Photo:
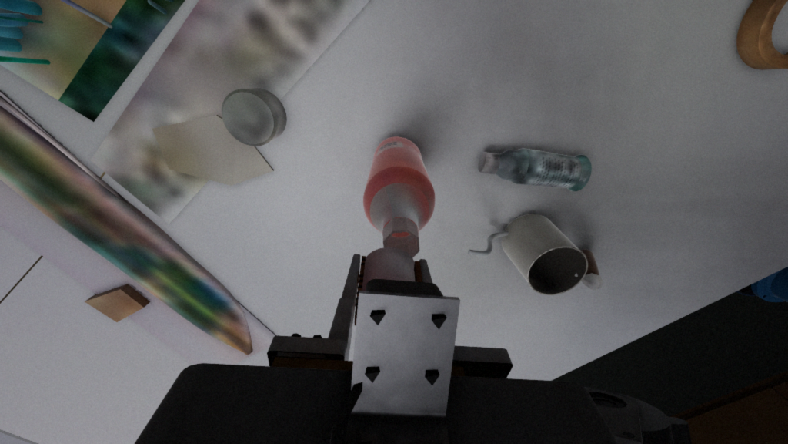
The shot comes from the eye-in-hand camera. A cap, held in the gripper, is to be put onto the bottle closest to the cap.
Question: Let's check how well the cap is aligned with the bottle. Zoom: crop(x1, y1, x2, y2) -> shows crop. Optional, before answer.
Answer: crop(350, 190, 470, 310)
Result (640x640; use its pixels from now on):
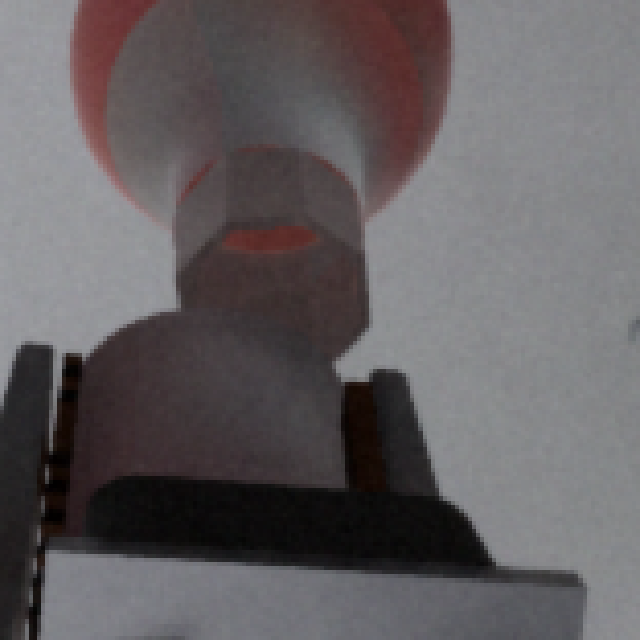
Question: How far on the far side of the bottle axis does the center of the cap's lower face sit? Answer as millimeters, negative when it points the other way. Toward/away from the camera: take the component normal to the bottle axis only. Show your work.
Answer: Leading end at [207, 416], bottle at [273, 301]
Gap along the axis ≈ 15.3 mm
Pushed straight on, it lands at [207, 342]
Its miss has a component of 39.7 px away from the camera
Scale that way ≈ 7.08 px/mm
Offset = 39.7 / 7.08 = 5.6 mm
Answer: 5.6
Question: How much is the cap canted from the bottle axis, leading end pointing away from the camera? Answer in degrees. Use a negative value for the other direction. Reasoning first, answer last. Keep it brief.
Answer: If it were straight, the cap would be seen about 35° from end-on
It's seen about 43° from end-on
Its rear end leans 43 - 35 = 8° away from the camera, so its leading end points towards the camera
Answer: -8
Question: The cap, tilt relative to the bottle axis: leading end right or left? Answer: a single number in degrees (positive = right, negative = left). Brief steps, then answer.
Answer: Leading end at [207, 416]
10 mm back along its center line: [206, 481]
If it were straight, that would be at [207, 471]
The difference has a component of 0.6 px left
At about 9.37 px/mm, that's 0.6 / 9.37 = 0.1 mm
Its rear end leans asin(0.1 / 10) = 1° that way, so its leading end points right
Answer: 1
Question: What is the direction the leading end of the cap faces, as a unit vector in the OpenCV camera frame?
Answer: [-0.01, -0.56, 0.83]
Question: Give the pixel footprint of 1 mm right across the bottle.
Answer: 8.3
